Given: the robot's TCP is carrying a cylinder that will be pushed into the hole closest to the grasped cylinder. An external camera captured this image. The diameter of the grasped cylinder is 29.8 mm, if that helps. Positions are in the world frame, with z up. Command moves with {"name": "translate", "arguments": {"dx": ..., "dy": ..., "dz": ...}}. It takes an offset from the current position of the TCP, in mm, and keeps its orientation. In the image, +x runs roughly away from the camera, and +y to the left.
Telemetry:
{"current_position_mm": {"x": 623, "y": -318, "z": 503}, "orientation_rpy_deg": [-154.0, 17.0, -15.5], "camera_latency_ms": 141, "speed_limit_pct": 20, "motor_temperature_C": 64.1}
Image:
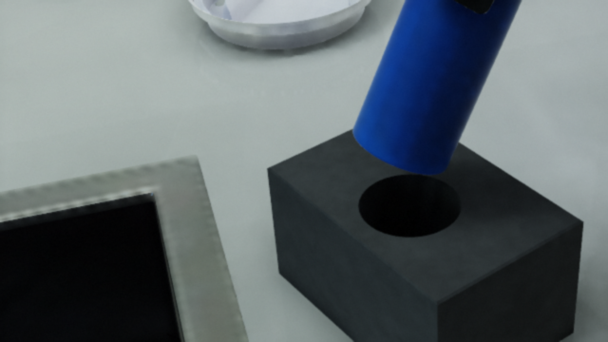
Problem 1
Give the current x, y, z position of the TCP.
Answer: {"x": 623, "y": -318, "z": 503}
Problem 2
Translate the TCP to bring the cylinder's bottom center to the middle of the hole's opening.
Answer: {"name": "translate", "arguments": {"dx": -5, "dy": -2, "dz": -17}}
